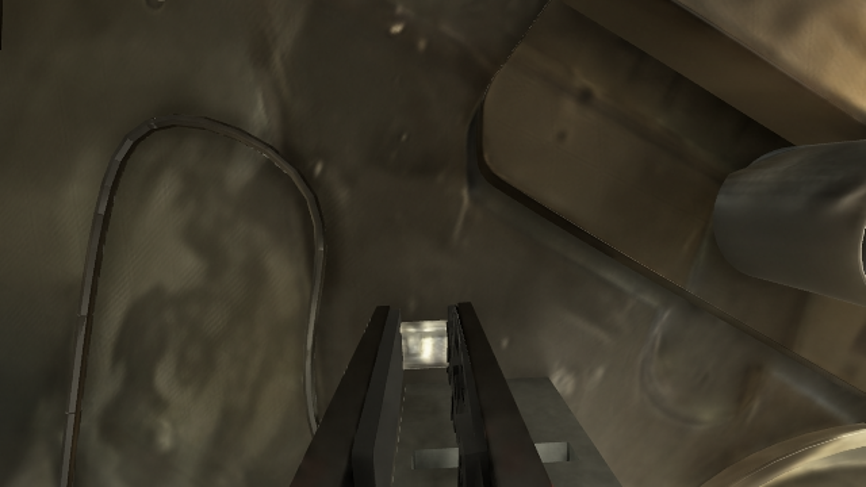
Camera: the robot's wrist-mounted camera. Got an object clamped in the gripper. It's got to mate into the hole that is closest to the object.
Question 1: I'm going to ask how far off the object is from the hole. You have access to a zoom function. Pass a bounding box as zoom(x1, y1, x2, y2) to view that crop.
zoom(300, 277, 510, 487)
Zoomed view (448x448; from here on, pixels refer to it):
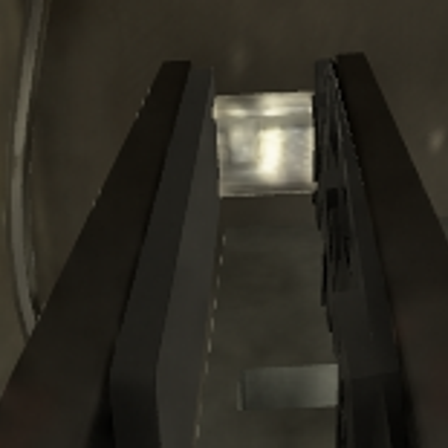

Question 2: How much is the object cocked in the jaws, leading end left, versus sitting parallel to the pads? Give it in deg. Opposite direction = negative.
0.0

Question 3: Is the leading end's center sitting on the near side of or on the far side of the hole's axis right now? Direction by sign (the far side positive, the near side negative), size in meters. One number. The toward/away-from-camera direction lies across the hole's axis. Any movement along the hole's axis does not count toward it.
-0.0004

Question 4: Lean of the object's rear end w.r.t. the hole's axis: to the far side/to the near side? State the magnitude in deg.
Near side, 6.7 degrees

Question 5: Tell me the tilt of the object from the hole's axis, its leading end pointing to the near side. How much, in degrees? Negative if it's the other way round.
-6.7

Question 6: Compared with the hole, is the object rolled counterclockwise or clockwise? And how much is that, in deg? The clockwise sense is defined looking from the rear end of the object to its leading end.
Counterclockwise, 1.2 degrees

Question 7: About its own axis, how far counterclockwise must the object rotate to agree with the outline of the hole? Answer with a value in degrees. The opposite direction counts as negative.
-1.2

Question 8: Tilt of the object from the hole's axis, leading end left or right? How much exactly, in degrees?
Left, 0.6 degrees

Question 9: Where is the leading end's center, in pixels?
(269, 187)

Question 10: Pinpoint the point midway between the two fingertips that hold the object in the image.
(267, 127)

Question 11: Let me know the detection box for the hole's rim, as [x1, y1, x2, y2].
[236, 362, 373, 411]

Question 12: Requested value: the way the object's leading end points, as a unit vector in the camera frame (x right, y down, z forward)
[0.04, 0.97, 0.24]

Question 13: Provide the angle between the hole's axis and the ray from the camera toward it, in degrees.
49.2 degrees

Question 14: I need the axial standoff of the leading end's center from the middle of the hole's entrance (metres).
0.0303 m

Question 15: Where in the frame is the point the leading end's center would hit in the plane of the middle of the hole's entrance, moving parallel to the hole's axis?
(281, 389)
